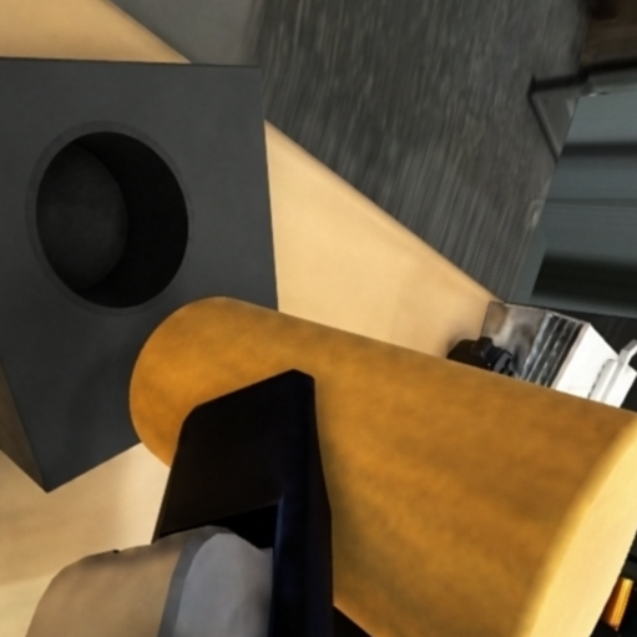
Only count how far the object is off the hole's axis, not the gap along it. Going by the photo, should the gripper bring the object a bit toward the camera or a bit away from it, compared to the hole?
A bit toward the camera, 10.9 mm.
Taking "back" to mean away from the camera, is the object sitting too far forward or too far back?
too far back
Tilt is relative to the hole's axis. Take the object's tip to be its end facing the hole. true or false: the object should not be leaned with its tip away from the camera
true
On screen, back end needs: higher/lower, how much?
Higher, 3°
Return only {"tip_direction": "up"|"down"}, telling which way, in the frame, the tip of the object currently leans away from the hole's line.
{"tip_direction": "up"}
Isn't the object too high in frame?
No
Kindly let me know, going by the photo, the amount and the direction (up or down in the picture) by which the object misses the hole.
Down, 29.1 mm
